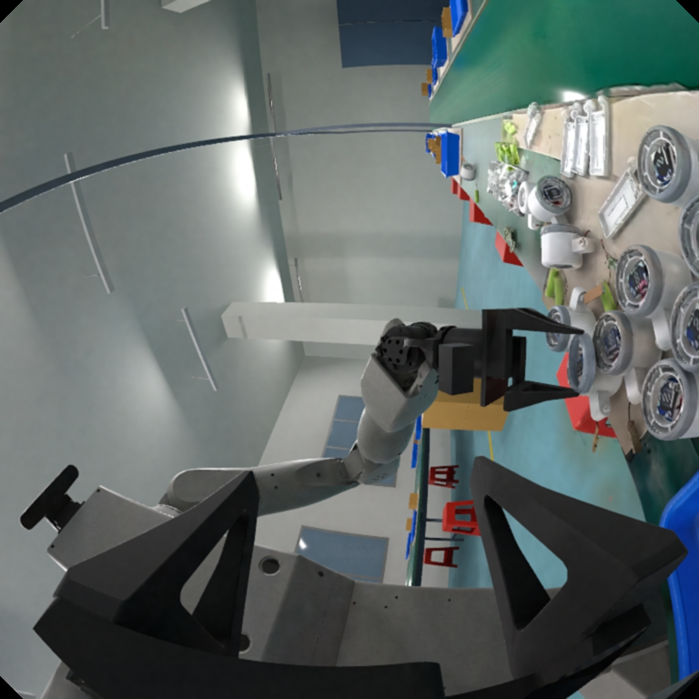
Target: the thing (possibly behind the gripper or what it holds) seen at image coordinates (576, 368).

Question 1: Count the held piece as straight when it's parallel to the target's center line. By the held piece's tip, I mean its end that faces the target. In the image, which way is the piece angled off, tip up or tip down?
Tip up

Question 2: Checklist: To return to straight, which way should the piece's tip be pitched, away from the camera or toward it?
The tip should be pitched 11° away from the camera.

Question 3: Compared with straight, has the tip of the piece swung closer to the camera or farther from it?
closer

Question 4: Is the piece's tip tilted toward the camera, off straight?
Yes.

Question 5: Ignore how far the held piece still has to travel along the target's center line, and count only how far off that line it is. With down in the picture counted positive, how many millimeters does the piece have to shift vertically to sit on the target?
7 mm

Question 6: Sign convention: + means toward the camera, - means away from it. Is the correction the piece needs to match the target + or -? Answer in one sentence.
The correction is -.

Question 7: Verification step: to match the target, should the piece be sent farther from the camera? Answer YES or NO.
YES
